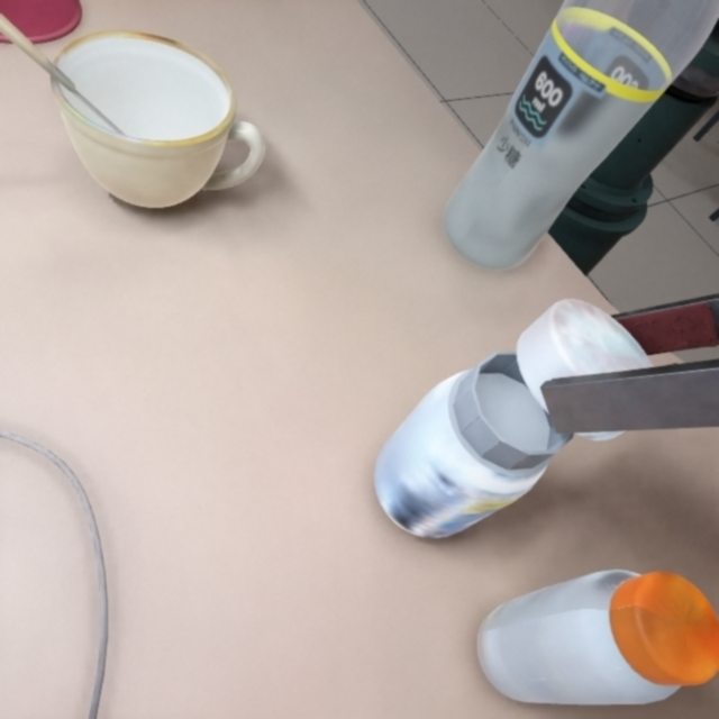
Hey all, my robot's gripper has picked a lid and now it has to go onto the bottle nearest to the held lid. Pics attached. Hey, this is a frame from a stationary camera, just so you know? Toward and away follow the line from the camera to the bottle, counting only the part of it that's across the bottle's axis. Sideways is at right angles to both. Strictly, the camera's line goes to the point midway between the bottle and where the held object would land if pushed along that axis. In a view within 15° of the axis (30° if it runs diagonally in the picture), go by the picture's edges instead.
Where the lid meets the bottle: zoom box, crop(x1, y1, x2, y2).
crop(410, 260, 690, 540)
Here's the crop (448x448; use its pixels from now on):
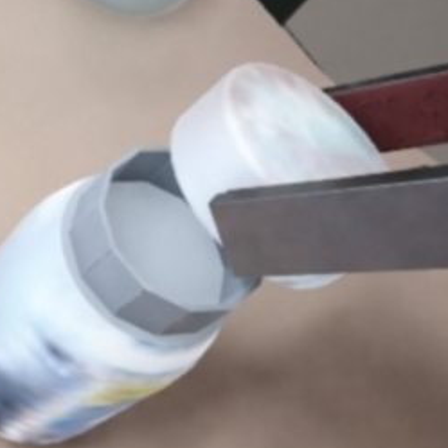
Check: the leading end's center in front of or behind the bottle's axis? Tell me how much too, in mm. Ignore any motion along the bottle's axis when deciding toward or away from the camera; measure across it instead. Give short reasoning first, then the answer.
Leading end at (254, 195), bottle at (184, 225)
Gap along the axis ≈ 10.1 mm
Pushed straight on, it lands at (230, 214)
Its miss has a component of 41.5 px away from the viewer
Scale that way ≈ 2.98 px/mm
Offset = 41.5 / 2.98 = 13.9 mm
So: 13.9 mm behind
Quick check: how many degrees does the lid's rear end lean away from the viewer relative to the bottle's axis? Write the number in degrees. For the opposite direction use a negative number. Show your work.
If it were straight, the lid would be seen about 47° from end-on
It's seen about 60° from end-on
Its rear end leans 60 - 47 = 13° away from the viewer, so its leading end points toward the viewer
So: 13
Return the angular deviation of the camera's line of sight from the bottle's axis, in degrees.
43
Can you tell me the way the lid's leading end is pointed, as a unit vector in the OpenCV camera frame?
[-0.46, 0.56, 0.69]
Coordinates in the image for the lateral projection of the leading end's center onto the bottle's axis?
(207, 206)
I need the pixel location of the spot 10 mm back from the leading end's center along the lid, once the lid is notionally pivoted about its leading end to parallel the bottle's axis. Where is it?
(280, 175)
